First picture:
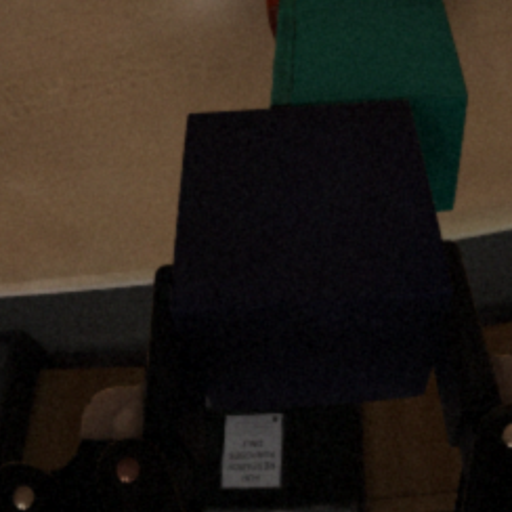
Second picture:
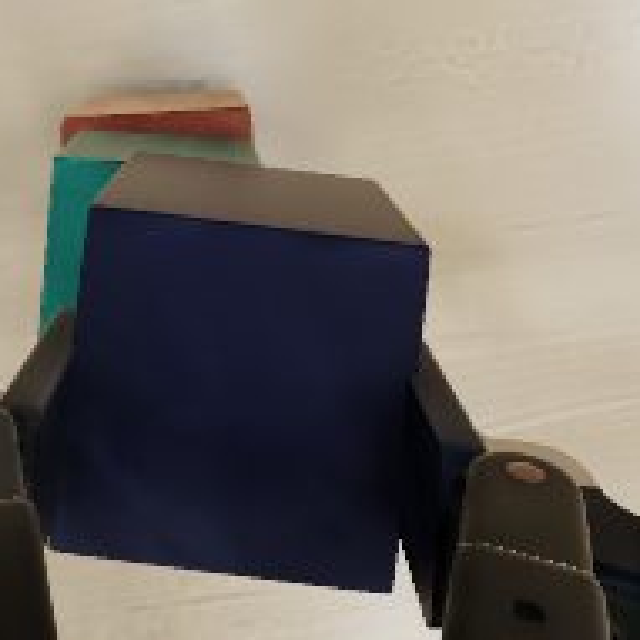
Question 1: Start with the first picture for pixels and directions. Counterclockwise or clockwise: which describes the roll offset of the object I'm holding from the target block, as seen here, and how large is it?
Clockwise, 3°.
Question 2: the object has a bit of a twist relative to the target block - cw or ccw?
cw
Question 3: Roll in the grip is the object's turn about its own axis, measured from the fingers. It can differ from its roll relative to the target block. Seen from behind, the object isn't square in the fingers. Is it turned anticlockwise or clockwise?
clockwise
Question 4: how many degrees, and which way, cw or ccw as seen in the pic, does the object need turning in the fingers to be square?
2° ccw
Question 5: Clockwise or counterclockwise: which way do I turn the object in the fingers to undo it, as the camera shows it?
counterclockwise
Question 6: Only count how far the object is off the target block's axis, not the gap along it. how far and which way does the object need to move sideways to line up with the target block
17 mm right
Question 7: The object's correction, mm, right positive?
17 mm
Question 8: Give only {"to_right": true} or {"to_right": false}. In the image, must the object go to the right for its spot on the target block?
{"to_right": true}
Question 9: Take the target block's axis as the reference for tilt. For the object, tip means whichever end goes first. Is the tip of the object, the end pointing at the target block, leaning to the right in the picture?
No
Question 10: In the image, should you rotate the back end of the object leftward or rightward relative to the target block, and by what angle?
Leftward, 3°
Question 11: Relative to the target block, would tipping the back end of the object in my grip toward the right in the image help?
No
